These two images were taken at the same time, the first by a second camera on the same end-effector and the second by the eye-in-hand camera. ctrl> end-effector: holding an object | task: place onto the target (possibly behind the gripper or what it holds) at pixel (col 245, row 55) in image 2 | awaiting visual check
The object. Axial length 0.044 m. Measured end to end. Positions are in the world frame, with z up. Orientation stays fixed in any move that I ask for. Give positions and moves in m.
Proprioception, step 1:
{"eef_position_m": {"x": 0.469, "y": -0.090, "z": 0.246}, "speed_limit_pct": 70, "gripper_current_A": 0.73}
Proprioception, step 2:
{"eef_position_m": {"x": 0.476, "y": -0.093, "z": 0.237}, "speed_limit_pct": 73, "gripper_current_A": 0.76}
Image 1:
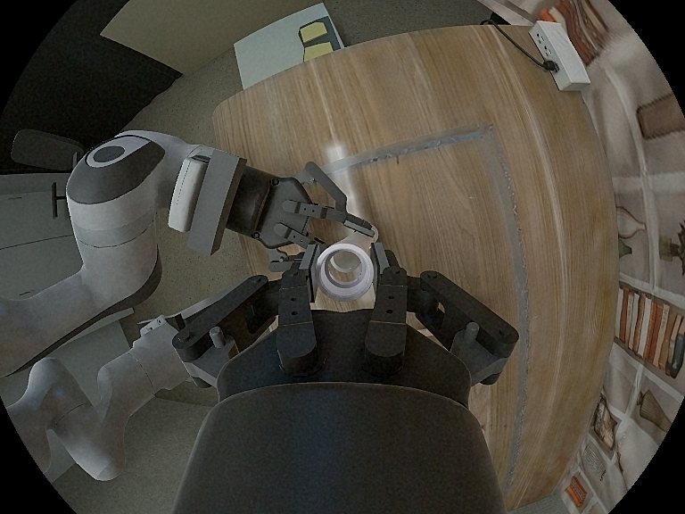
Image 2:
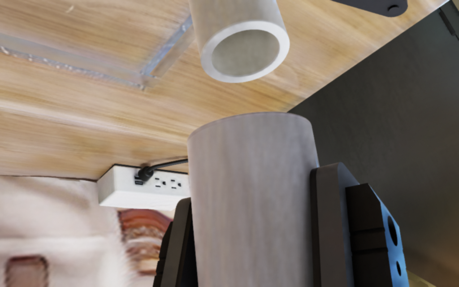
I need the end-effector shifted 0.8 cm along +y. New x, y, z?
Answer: {"x": 0.476, "y": -0.085, "z": 0.237}
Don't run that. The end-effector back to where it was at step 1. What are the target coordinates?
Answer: {"x": 0.469, "y": -0.090, "z": 0.246}
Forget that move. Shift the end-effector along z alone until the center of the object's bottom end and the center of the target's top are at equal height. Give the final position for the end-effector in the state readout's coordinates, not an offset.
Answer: {"x": 0.476, "y": -0.093, "z": 0.212}
